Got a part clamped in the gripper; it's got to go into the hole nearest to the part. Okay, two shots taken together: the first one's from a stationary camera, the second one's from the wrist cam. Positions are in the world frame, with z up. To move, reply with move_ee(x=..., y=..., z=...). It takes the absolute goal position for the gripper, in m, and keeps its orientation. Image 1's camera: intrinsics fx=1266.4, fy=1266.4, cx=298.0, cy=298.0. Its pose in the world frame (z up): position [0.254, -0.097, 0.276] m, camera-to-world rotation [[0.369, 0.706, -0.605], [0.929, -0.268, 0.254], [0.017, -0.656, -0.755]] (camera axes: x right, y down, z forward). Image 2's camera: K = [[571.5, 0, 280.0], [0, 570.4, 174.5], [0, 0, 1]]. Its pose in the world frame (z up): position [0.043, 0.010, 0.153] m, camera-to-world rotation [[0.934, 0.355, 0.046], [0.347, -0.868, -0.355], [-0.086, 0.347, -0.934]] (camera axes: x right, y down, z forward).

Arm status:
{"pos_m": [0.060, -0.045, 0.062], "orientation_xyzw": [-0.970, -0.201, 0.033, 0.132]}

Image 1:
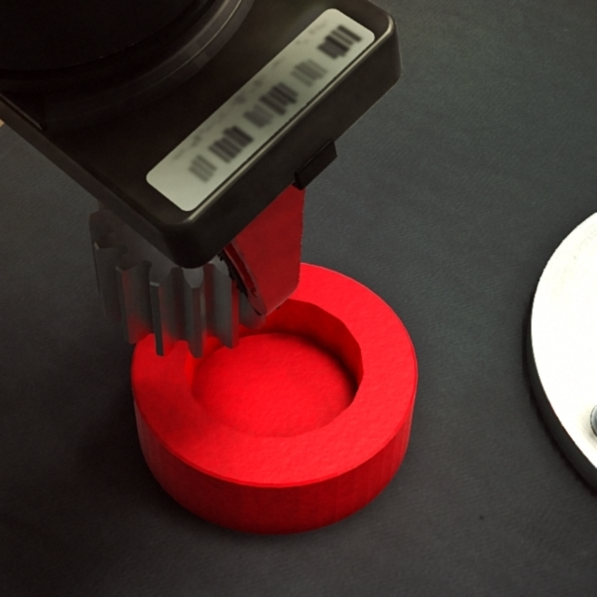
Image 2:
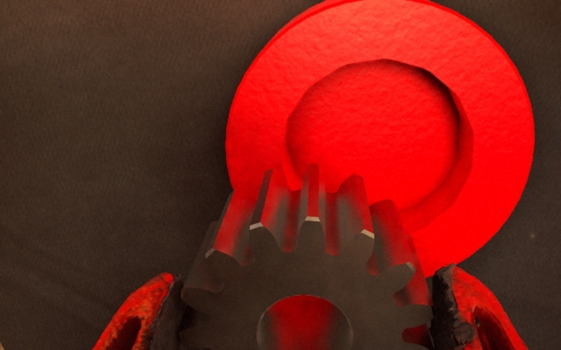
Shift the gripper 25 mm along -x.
move_ee(x=0.035, y=-0.045, z=0.062)
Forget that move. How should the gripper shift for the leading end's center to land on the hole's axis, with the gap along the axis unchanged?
move_ee(x=0.069, y=-0.026, z=0.062)
